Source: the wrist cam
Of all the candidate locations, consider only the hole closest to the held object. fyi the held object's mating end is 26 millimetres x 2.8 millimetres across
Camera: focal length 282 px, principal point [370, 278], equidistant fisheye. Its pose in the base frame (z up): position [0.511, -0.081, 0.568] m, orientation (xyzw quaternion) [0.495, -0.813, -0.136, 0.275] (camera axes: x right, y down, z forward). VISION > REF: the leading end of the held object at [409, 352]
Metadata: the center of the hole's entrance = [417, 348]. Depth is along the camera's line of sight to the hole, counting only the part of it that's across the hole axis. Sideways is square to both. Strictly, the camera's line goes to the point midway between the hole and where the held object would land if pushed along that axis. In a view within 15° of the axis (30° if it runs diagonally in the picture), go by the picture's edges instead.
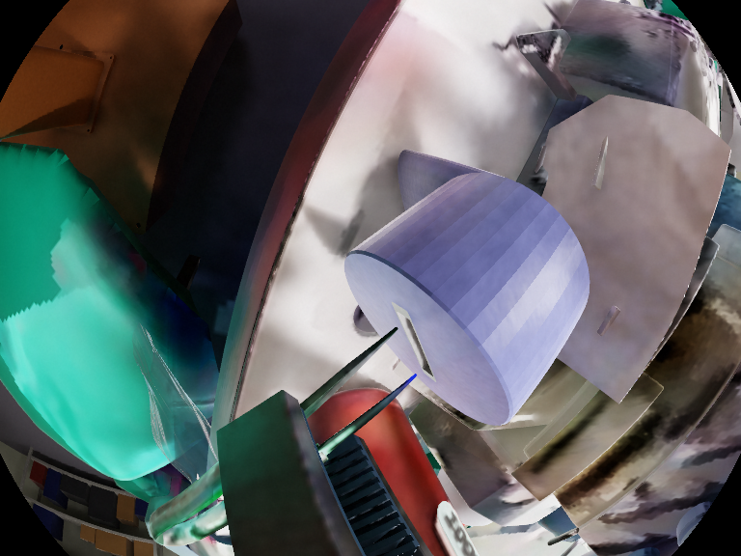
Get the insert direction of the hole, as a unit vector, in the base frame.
[0.00, -0.96, -0.29]
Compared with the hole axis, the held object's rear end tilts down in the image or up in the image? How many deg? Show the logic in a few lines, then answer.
Leading end at [409, 352]
50 mm back along its center line: [280, 460]
If it were straight, that would be at [278, 460]
The difference has a component of 0.9 px down in the image
At about 3.47 px/mm, that's 0.9 / 3.47 = 0.3 mm
Its rear end leans asin(0.3 / 50) = 0° that way
So: 0 degrees
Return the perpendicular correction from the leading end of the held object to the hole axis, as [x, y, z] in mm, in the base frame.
[3.4, -0.9, 3.0]
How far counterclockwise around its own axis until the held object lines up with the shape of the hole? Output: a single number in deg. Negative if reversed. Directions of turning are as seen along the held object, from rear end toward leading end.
2
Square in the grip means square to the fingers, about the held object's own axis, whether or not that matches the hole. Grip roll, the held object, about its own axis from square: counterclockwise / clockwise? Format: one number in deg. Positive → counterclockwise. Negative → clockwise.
-1
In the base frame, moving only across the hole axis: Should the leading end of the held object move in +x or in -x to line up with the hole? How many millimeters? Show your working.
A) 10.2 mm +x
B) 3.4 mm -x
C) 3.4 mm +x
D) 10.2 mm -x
Move down in the image ≈ 0.6 mm, along [-0.58, -0.24, 0.78]
Move away from the camera ≈ -4.6 mm, along [-0.82, 0.17, -0.55]
x: 0.6 × -0.58 + -4.6 × -0.82 = 3.4 mm
So: C
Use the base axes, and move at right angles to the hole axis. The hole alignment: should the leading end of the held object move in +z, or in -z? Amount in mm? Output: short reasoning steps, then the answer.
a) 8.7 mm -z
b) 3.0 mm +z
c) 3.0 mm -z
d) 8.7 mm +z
Move down in the image ≈ 0.6 mm, along [-0.58, -0.24, 0.78]
Move away from the camera ≈ -4.6 mm, along [-0.82, 0.17, -0.55]
z: 0.6 × 0.78 + -4.6 × -0.55 = 3.0 mm
So: b
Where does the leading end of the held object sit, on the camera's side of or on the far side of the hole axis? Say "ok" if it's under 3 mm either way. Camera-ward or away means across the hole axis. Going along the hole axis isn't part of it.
far side
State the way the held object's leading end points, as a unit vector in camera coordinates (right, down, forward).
[0.75, -0.61, 0.27]
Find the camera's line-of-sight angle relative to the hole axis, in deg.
75 degrees
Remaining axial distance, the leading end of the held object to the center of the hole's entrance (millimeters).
1.3 mm
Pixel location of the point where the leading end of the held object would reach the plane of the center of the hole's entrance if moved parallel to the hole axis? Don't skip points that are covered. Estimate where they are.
[412, 349]
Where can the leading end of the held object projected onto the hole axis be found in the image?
[414, 351]
